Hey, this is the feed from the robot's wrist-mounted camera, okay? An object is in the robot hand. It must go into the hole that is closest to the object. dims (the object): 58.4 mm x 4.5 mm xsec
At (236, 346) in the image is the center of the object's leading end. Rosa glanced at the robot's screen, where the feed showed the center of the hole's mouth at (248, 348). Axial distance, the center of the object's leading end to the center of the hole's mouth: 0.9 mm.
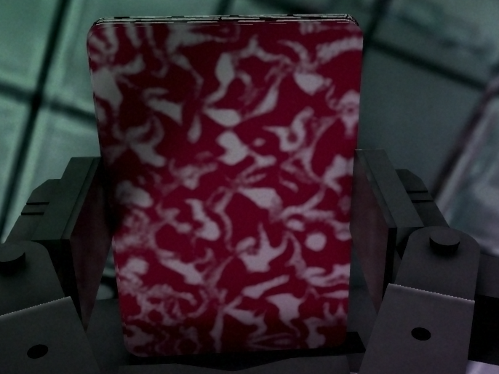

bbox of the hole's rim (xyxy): [128, 331, 367, 367]
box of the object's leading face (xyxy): [131, 336, 342, 357]
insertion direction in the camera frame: [0.01, 0.92, 0.39]
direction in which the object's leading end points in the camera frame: [0.00, 0.90, 0.44]
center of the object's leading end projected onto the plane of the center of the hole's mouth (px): (236, 349)
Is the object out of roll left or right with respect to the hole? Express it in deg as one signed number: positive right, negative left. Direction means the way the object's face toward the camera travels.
-1
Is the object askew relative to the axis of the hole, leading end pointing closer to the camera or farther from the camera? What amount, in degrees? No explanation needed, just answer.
farther, 3°
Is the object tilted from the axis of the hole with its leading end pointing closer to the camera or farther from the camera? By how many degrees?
farther, 3°
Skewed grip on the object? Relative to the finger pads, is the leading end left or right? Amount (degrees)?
0°
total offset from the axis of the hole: 0.3 cm
